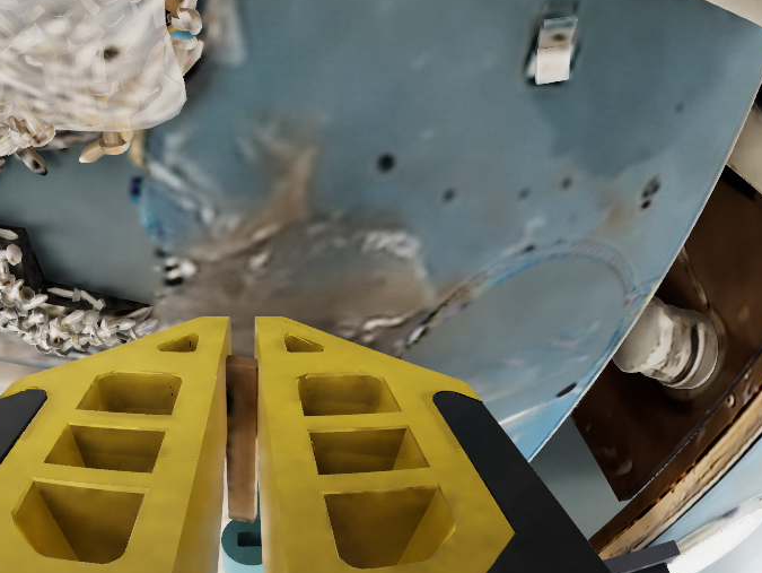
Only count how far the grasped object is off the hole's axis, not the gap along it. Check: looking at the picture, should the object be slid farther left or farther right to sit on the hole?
Farther right
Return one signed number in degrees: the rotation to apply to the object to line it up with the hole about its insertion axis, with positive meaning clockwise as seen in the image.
-13
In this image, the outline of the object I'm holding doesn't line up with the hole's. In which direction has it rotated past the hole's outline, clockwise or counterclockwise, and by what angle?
Clockwise, 13°.
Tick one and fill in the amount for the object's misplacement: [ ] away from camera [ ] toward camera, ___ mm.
Toward camera, 0.8 mm
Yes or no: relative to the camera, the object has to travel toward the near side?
No
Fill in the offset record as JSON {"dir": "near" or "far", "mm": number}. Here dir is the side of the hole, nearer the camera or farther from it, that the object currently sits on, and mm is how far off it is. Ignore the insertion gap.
{"dir": "near", "mm": 0.8}
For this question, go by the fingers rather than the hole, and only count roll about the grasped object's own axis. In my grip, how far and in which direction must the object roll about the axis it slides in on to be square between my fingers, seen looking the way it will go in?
12° counterclockwise
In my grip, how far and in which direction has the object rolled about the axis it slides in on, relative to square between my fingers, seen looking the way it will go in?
12° clockwise
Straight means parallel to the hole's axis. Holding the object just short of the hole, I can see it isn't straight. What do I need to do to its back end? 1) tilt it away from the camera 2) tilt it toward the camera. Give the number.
2
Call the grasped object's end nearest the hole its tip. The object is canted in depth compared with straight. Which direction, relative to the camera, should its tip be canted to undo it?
Away from the camera
